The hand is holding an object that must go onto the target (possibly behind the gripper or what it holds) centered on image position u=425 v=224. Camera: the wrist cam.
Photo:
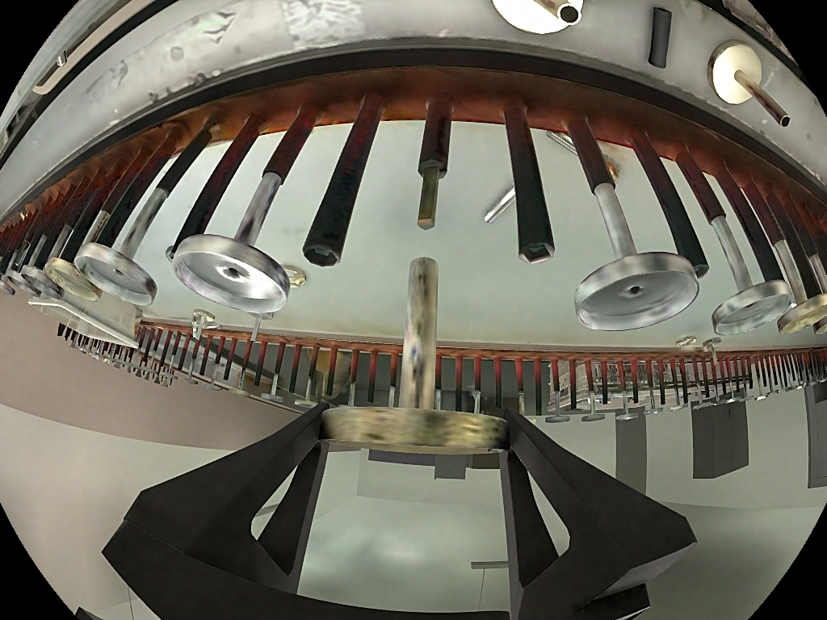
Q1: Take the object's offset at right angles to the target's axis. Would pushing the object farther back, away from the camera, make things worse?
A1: Yes
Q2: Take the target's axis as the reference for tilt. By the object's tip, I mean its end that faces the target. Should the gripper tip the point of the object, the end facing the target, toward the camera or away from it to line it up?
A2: Toward the camera
